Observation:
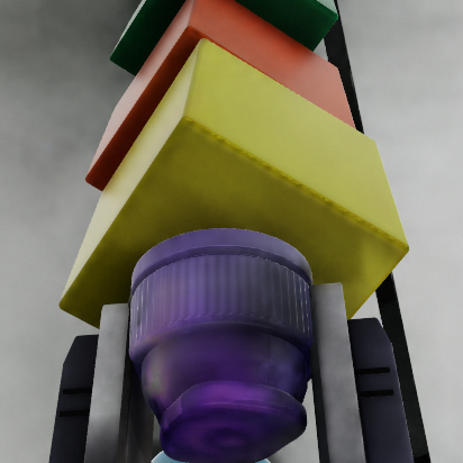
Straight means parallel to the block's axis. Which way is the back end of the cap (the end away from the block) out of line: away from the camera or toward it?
Away from the camera
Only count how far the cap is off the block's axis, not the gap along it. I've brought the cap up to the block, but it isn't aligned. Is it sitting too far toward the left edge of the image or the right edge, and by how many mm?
The left edge, 1.1 mm
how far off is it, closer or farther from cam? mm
closer, 6.1 mm
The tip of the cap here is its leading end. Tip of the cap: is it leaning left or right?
Left.
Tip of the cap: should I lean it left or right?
Right.
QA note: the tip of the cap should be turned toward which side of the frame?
Right
